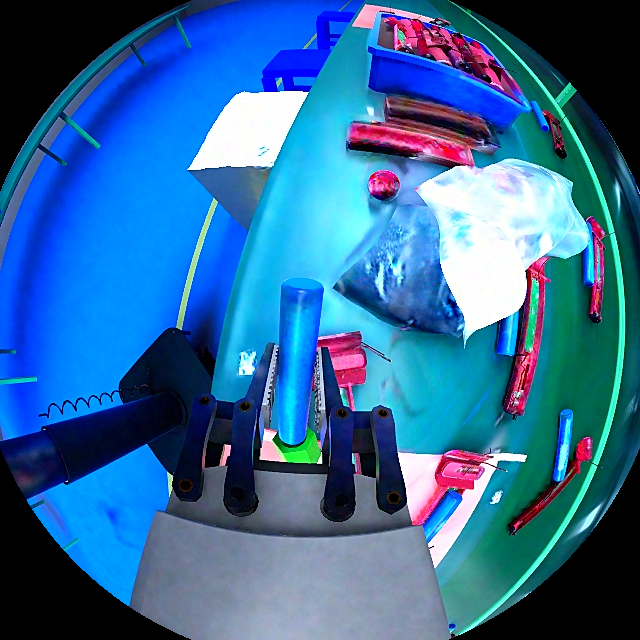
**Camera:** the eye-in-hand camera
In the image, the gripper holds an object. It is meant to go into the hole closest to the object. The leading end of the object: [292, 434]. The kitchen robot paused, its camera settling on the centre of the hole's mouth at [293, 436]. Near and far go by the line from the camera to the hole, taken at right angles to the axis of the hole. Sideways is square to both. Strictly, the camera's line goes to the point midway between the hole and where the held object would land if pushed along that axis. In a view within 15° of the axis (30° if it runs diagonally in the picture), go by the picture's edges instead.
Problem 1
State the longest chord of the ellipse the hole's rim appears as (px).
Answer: 28 px

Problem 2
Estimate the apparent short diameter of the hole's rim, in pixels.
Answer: 21 px

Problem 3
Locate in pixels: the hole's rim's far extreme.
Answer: [289, 427]

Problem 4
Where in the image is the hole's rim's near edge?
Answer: [297, 447]

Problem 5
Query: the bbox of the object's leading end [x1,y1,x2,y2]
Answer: [279, 424, 305, 445]

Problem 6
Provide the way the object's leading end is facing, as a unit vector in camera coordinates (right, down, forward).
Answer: [-0.11, 0.88, 0.46]

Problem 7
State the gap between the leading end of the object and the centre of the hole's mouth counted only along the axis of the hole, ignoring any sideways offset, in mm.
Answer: 4 mm

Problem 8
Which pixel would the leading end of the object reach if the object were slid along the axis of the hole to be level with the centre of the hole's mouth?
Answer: [293, 437]

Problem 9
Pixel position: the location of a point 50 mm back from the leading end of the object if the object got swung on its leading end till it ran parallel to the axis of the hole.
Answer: [278, 397]

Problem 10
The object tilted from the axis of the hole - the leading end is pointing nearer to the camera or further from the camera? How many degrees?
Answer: Further, 6°

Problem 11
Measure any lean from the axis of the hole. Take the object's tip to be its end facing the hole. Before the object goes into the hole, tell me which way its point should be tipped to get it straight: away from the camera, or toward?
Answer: Toward

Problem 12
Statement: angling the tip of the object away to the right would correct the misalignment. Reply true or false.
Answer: true

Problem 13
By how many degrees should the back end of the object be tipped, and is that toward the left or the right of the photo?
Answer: 13°, toward the left.

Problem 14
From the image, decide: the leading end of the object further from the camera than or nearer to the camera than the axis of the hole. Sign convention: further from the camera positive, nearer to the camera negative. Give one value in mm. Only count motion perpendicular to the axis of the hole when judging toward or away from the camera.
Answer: 0
